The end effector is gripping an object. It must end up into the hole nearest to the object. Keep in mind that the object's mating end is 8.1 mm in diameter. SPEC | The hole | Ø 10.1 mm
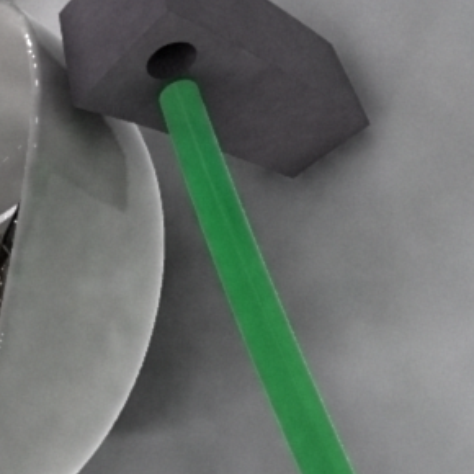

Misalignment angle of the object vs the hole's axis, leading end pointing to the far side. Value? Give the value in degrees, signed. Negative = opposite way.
+2
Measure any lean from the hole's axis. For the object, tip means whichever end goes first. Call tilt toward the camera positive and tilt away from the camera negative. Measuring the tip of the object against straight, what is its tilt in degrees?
-2°
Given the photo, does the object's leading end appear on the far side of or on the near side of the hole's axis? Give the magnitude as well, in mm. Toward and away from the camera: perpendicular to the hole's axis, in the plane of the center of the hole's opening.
8.6 mm to the far side
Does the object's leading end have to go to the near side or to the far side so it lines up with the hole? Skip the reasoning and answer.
Near side
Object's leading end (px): (178, 94)
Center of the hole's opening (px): (171, 60)
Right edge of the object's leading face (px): (197, 86)
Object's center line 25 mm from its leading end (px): (207, 175)
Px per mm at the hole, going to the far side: 3.3
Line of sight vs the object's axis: 45°
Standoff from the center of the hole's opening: 2.1 mm
